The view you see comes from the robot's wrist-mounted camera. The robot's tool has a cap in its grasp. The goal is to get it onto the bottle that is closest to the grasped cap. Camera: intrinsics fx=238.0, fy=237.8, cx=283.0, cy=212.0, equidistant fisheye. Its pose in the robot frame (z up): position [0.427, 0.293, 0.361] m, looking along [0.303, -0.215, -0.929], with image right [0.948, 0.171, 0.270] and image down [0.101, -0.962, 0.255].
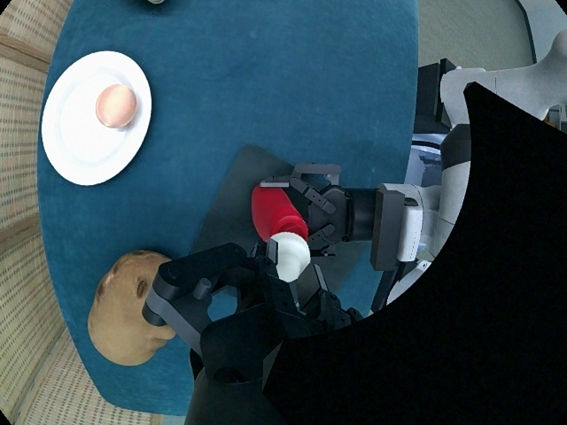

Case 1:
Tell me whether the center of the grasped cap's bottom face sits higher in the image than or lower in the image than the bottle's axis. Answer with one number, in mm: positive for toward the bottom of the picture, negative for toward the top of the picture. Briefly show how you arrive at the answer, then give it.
Leading end at (285, 253), bottle at (293, 240)
Gap along the axis ≈ 41.0 mm
Pushed straight on, it lands at (274, 236)
Its miss has a component of 5.8 px toward the top of the picture
Scale that way ≈ 0.94 px/mm
Offset = 5.8 / 0.94 = 6.2 mm
=> -6.2
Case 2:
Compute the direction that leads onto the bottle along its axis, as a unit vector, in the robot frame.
[0.00, 0.00, -1.00]
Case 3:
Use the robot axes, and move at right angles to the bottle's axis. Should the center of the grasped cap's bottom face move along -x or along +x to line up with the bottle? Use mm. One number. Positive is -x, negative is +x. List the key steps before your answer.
Move right ≈ 20.3 mm, along [0.98, 0.18, 0.00]
Move toward the bottom of the picture ≈ 6.2 mm, along [0.18, -0.98, 0.00]
x: 20.3 × 0.98 + 6.2 × 0.18 = 21.0 mm
=> -21.0
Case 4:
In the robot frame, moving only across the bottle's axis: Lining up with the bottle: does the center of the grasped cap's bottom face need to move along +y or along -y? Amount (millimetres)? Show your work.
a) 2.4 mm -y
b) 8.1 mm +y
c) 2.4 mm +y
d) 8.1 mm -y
Move right ≈ 20.3 mm, along [0.98, 0.18, 0.00]
Move toward the bottom of the picture ≈ 6.2 mm, along [0.18, -0.98, 0.00]
y: 20.3 × 0.18 + 6.2 × -0.98 = -2.4 mm
=> a
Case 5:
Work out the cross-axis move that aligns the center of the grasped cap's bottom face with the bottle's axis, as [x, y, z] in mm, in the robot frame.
[21.1, -2.5, 0.0]
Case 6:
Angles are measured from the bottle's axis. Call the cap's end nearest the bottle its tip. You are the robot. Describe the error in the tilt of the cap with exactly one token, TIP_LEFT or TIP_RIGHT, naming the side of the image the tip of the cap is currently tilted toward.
TIP_RIGHT
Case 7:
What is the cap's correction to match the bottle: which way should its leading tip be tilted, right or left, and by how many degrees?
Left, 15 degrees
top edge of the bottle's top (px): (294, 226)
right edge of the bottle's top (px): (307, 238)
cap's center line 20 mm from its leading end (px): (286, 265)
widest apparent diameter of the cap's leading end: 47 px
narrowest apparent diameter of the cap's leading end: 42 px
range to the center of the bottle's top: 24.0 cm
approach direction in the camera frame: [-0.27, -0.26, 0.93]
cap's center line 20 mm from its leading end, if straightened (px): (293, 264)
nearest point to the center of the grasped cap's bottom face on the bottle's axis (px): (308, 257)
